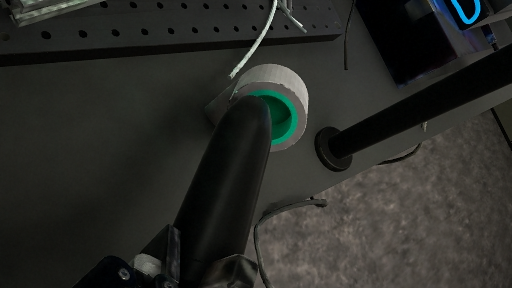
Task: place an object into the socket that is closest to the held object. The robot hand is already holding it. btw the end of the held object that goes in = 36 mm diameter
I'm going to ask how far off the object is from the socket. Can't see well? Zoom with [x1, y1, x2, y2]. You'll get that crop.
[110, 0, 390, 280]
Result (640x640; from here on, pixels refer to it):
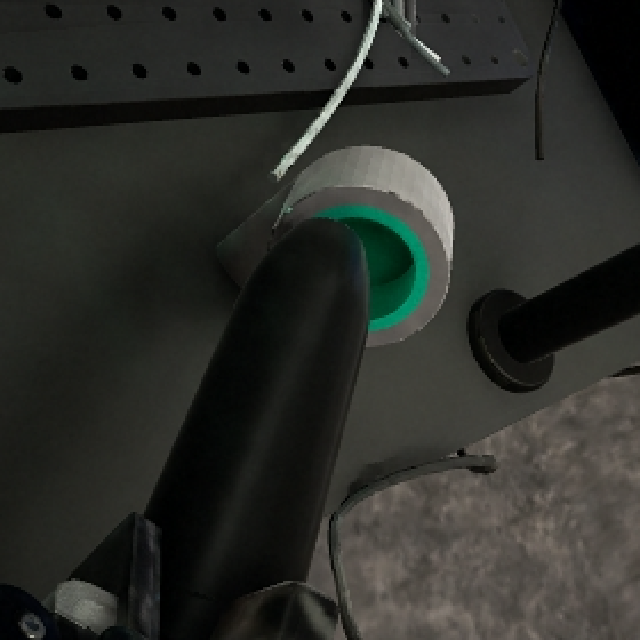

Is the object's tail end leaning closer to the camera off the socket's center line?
no

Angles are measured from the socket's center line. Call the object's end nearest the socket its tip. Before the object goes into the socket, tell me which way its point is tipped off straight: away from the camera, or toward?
Toward

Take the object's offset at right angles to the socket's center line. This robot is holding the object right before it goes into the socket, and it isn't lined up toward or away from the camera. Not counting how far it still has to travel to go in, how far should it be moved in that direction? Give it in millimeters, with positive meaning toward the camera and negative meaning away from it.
-7.2 mm

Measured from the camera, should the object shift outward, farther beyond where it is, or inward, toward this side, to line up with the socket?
Outward

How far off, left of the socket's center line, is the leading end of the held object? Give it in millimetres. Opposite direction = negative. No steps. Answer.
11.3

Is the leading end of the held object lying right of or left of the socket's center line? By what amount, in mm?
left, 11.3 mm

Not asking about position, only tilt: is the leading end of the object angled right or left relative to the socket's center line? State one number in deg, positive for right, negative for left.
1
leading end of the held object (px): [326, 247]
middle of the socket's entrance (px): [356, 270]
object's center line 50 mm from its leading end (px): [289, 356]
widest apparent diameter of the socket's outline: 118 px
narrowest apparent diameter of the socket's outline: 102 px
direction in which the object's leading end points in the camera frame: [0.20, -0.66, 0.73]
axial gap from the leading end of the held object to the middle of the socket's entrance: 4.0 mm
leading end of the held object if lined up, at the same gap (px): [355, 276]
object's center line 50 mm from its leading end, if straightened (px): [298, 333]
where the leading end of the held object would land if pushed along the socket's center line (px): [328, 242]
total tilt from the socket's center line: 10°
